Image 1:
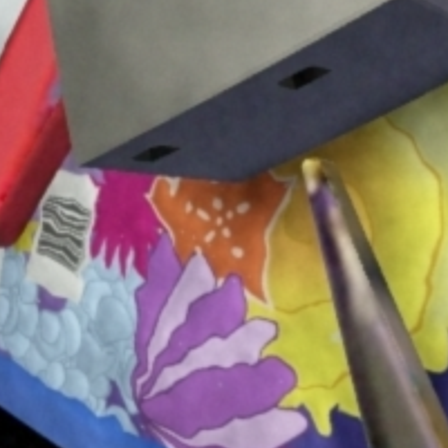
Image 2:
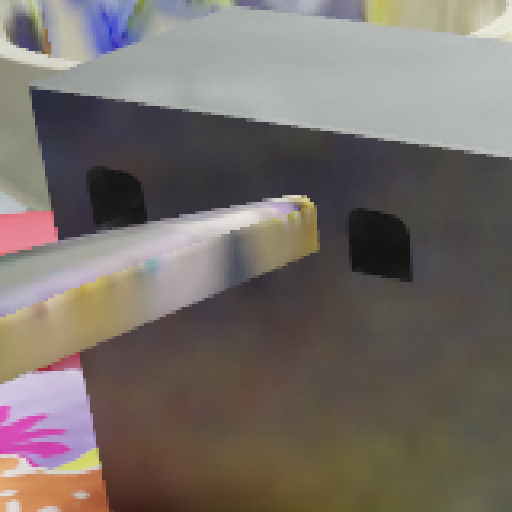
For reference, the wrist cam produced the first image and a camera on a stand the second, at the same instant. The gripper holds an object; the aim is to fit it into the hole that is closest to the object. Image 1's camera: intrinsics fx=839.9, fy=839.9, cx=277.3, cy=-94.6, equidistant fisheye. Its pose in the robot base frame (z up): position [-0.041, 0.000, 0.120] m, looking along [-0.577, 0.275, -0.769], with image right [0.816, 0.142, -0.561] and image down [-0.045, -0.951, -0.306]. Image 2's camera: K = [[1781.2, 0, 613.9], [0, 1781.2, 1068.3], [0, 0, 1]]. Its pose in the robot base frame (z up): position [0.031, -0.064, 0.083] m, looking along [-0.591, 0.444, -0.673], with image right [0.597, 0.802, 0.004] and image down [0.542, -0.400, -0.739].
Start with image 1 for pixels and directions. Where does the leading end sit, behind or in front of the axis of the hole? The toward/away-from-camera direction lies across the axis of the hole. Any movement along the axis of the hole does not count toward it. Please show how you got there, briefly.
Image 1: leading end at x=314, y=159, hole at x=303, y=77
Image 2: leading end at x=306, y=220, hole at x=379, y=244
Let g be the gap along the axis, d the offset away from image 1's camera, and s the offset to the right in image 1
s ≈ -1.6 mm
In image 1 it looks 8.7 mm out along the axis: 0.94 g + 0.34 d = 8.7
In image 2 it looks -3.7 mm across the axis (down is positive): 0.51 d + 0.86 s = -3.7
Solving: g = 10.9 mm, d = -4.6 mm
Answer: in front
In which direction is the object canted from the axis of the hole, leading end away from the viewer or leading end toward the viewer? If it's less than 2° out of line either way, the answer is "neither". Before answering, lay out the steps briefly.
If it were straight, the object would be seen about 76° from end-on
It's seen about 65° from end-on
Its back end leans 76 - 65 = 11° toward the viewer, so its leading end points away from the viewer
Answer: away
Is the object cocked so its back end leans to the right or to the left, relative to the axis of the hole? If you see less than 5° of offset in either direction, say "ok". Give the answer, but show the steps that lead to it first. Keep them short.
Leading end at x=314, y=159
30 mm back along its center line: x=407, y=425
If it were straight, that would be at x=402, y=427
The difference has a component of 6.2 px to the right
At about 10.53 px/mm, that's 6.2 / 10.53 = 0.6 mm
Its back end leans asin(0.6 / 30) = 1° that way, so its leading end points to the left
Answer: ok
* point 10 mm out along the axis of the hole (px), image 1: x=329, y=156
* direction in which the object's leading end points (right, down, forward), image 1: [-0.27, -0.69, 0.67]
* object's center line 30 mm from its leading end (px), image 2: x=76, y=292
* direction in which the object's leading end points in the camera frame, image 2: [0.30, -0.52, 0.80]
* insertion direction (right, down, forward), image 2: [0.40, -0.61, 0.68]
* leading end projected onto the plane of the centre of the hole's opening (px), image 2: x=383, y=177
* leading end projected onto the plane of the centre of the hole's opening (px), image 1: x=285, y=68
